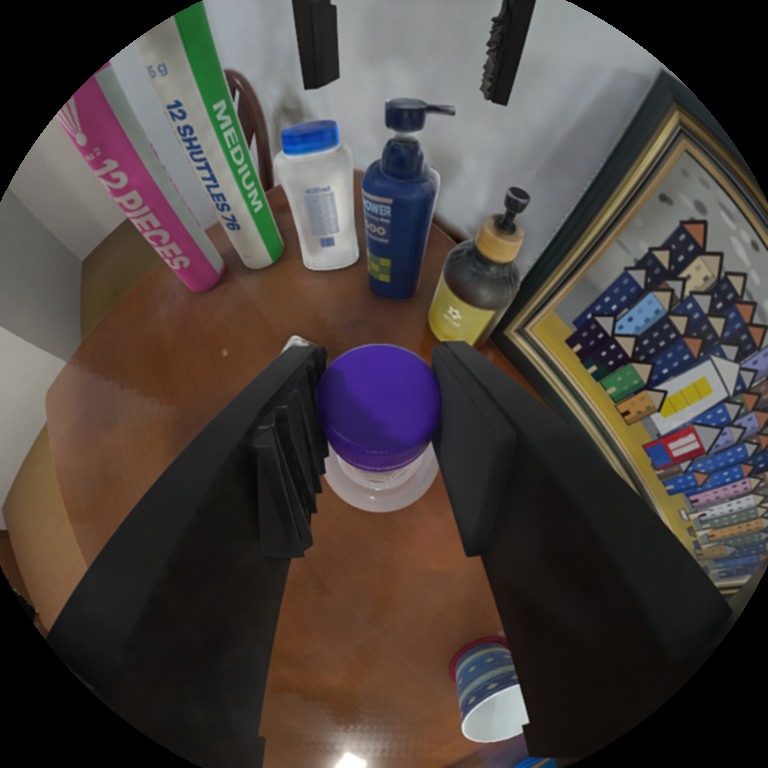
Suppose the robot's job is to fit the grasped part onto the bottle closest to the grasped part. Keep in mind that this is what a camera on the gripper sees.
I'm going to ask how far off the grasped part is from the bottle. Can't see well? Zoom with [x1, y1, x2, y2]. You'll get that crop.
[260, 350, 450, 540]
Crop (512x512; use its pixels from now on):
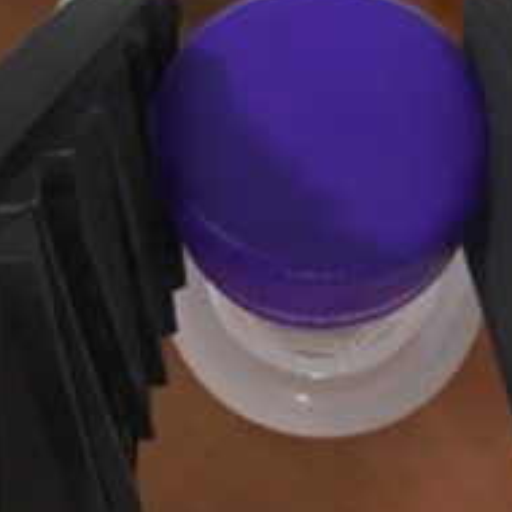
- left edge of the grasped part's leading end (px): (178, 190)
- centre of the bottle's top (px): (319, 245)
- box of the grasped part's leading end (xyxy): [178, 70, 465, 333]
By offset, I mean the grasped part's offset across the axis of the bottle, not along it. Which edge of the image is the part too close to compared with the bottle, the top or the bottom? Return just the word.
top
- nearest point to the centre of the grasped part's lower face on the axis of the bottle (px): (319, 241)
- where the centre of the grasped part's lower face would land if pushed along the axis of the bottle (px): (322, 199)
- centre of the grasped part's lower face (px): (322, 192)
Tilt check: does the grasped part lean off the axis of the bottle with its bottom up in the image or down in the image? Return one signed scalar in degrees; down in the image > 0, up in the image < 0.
16
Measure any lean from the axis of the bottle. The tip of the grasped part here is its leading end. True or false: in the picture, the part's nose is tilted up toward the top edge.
False
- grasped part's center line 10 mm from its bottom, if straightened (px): (321, 174)
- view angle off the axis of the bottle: 5 degrees
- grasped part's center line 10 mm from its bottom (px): (321, 146)
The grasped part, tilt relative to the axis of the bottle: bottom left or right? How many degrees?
0 degrees
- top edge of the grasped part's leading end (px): (322, 70)
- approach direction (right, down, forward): [-0.01, 0.28, 0.96]
